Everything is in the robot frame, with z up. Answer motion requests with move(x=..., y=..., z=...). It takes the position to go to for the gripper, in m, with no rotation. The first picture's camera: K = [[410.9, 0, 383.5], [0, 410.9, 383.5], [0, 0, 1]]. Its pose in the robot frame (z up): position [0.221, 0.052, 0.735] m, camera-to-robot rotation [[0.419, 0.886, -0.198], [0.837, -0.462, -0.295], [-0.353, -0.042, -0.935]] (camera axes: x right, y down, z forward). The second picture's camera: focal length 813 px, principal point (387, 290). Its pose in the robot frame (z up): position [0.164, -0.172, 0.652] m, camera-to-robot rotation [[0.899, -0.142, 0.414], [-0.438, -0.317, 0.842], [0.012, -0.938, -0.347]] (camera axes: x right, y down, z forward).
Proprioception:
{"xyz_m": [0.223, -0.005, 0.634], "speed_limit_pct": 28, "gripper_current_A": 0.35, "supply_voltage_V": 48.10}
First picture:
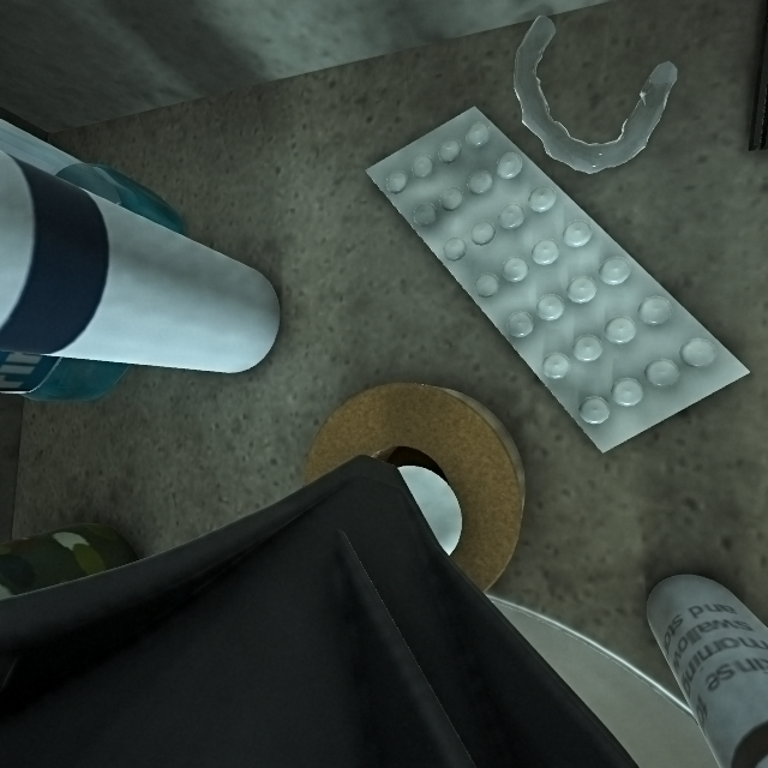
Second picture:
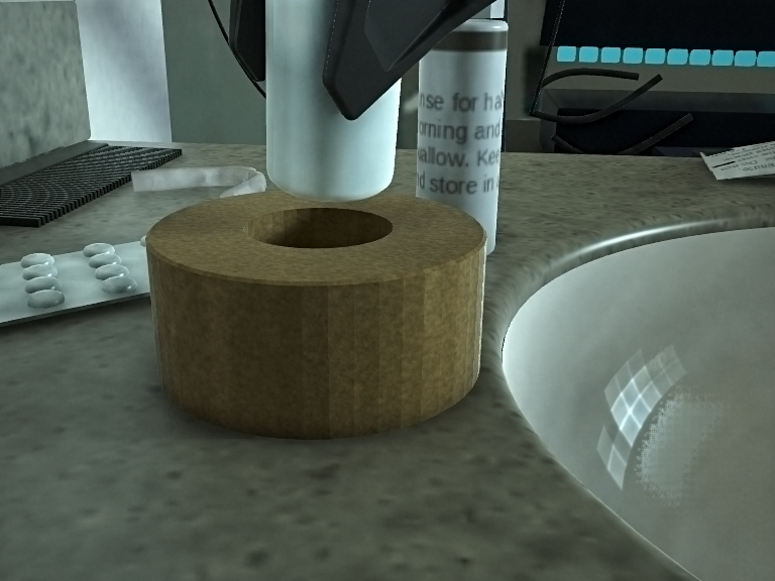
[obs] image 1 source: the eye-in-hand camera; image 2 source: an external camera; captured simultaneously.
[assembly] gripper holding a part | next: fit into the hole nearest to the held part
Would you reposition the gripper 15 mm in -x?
move(x=0.208, y=-0.005, z=0.634)
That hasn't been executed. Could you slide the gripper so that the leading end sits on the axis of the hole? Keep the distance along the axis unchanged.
move(x=0.217, y=-0.012, z=0.634)
